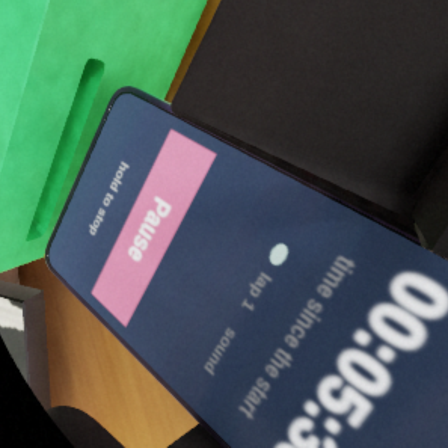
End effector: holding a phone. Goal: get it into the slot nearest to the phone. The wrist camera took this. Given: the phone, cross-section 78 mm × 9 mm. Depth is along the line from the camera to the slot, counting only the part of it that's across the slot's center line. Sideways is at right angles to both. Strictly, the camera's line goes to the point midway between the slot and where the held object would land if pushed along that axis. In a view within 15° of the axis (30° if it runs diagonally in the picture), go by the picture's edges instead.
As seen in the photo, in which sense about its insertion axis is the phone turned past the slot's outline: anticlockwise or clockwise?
clockwise
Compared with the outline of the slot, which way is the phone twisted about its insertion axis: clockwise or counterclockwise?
It's twisted clockwise.
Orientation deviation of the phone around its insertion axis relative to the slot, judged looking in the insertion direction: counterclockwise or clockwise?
clockwise
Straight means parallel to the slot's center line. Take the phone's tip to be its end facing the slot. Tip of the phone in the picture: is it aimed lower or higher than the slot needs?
lower
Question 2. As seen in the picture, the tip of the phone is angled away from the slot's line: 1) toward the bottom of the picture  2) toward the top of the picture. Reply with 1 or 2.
1
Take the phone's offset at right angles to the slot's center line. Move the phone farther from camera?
No
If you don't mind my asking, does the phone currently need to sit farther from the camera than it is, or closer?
closer
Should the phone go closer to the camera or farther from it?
Closer
